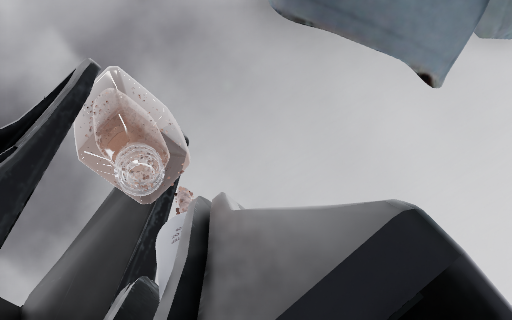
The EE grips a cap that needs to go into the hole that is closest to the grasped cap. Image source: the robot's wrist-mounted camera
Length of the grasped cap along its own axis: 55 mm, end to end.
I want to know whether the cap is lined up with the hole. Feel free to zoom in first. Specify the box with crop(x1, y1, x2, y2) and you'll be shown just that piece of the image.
crop(90, 120, 230, 260)
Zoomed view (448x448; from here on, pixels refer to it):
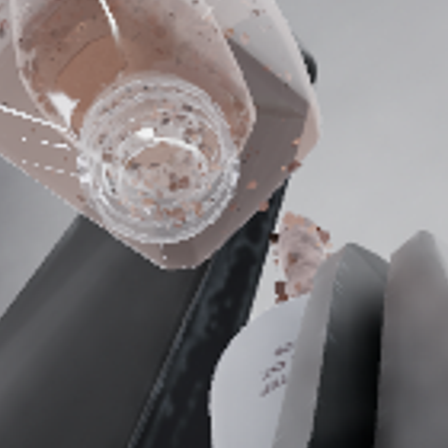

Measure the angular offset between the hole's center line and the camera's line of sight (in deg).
28°

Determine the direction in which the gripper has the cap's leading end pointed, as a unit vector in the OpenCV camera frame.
[-0.19, -0.36, 0.92]

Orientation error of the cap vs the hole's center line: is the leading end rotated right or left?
Right

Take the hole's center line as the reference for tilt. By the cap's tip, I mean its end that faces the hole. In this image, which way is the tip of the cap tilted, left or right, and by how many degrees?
Right, 5 degrees

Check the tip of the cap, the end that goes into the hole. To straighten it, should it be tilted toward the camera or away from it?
Toward the camera

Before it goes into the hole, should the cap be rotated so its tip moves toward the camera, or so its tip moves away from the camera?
It should be rotated so its tip moves toward the camera.

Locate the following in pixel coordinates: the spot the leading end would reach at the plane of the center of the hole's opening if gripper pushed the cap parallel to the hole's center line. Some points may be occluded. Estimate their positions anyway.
x=277, y=186

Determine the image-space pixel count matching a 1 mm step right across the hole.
13.4

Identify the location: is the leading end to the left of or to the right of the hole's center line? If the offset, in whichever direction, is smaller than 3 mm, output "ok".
Right

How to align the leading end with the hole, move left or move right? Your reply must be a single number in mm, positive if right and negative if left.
-8

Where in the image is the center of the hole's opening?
x=163, y=184

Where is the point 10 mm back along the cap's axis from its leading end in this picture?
x=306, y=287

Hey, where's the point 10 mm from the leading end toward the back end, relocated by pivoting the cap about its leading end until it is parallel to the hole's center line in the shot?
x=323, y=295

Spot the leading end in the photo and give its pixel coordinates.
x=295, y=229

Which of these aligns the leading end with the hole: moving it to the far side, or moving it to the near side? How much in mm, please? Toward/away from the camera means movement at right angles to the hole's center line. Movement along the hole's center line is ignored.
Near side, 4 mm
